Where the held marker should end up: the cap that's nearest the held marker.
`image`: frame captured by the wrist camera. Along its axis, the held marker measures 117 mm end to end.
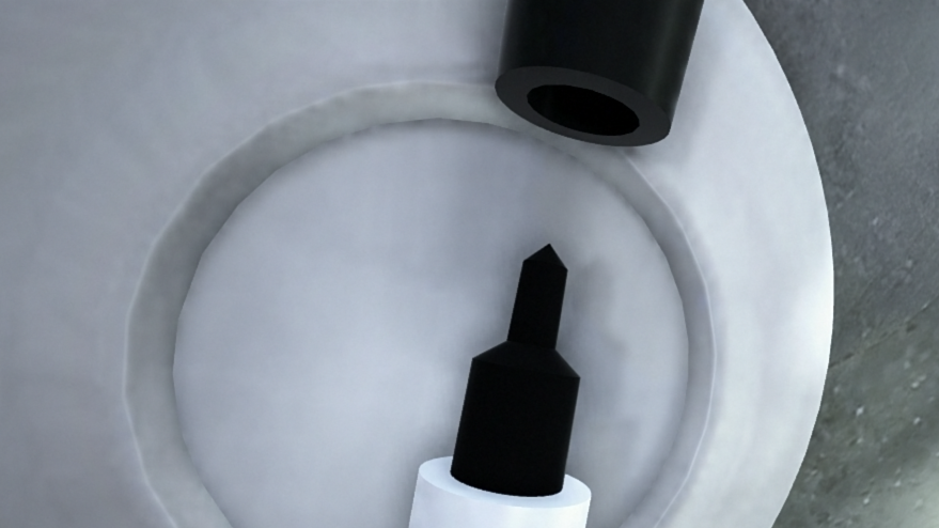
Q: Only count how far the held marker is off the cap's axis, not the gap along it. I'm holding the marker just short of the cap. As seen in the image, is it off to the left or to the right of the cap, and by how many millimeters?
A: To the left, 0.7 mm
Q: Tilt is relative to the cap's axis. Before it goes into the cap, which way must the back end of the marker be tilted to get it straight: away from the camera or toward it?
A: The back end must be tilted 6° away from the camera.
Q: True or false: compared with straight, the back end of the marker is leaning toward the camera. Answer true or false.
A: true
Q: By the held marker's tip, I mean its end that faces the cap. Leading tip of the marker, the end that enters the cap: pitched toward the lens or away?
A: Away
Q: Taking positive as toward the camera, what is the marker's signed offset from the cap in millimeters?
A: +4.3 mm
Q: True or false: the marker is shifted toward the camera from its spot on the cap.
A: True
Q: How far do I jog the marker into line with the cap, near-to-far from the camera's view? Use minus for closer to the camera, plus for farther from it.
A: +4.3 mm
